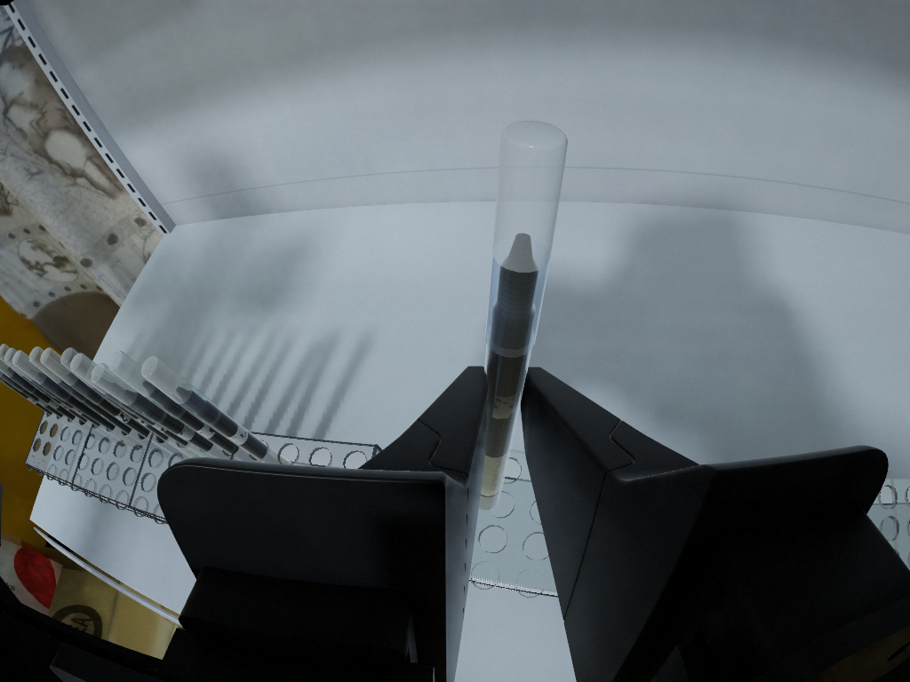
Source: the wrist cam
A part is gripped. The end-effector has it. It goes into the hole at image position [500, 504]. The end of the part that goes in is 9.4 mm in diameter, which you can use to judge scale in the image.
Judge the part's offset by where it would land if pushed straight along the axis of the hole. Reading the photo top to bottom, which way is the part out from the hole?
Toward the bottom
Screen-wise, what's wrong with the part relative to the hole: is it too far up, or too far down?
It's too far down on the screen.
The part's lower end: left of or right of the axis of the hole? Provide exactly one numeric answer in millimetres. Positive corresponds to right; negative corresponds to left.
-1.6
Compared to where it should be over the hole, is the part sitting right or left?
left
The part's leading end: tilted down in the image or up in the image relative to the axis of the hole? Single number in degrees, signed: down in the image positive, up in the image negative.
8
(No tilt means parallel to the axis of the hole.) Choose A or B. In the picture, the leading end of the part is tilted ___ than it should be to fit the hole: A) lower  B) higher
A
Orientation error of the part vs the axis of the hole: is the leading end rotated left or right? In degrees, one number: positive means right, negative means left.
-12
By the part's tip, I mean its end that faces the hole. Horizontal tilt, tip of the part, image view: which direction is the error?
Left
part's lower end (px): (485, 499)
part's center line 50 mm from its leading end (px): (497, 428)
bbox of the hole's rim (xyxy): [486, 490, 513, 517]
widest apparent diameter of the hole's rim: 28 px
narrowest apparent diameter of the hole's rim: 26 px
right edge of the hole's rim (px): (514, 503)
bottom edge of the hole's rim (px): (500, 517)
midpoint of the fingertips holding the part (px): (498, 387)
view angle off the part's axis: 22°
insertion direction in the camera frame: [0.20, 0.54, 0.82]
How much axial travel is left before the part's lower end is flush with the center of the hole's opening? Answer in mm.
Can't tell exactly from nearly end-on: about 21 to 42 mm. A side view would help.
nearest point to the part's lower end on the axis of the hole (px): (489, 484)
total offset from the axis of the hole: 5.9 mm
